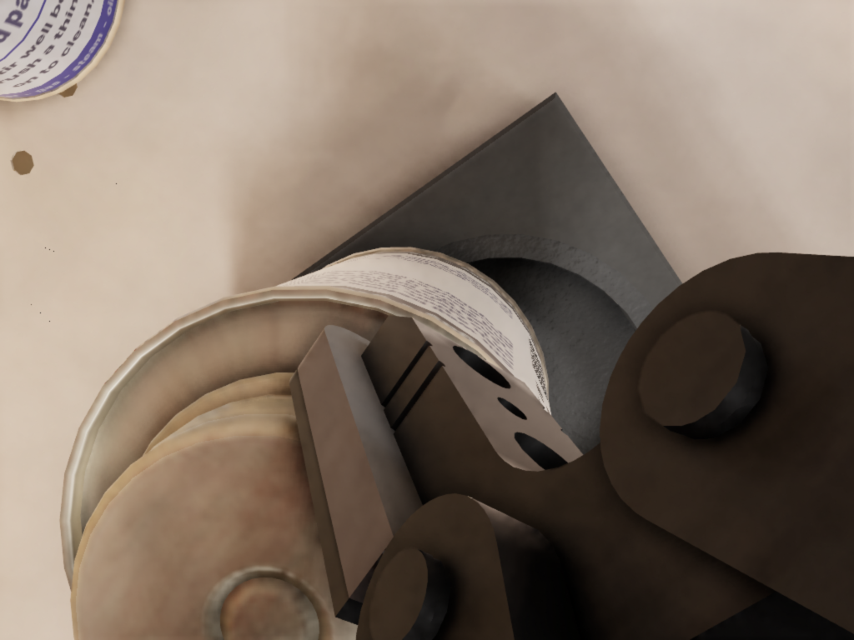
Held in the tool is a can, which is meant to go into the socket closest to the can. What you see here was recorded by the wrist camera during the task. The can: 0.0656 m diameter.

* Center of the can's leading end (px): (401, 392)
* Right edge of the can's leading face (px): (549, 396)
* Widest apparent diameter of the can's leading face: 292 px
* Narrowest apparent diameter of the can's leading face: 280 px
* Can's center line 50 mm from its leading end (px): (357, 468)
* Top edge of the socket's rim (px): (507, 257)
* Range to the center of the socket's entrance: 18.4 cm
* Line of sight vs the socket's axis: 15°
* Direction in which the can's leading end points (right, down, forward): [0.11, -0.15, 0.98]
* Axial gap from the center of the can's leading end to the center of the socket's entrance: 10.9 mm
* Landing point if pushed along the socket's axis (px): (407, 381)

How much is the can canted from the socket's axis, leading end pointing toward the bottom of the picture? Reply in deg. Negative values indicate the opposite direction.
0

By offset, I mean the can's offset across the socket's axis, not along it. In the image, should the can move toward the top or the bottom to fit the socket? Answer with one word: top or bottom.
bottom

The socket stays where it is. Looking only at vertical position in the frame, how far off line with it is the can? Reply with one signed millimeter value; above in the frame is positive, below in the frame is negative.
+5.9 mm

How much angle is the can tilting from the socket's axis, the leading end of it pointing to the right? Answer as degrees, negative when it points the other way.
0

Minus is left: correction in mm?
23.4 mm

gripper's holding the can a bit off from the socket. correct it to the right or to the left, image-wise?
to the right
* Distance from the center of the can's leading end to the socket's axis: 24.2 mm
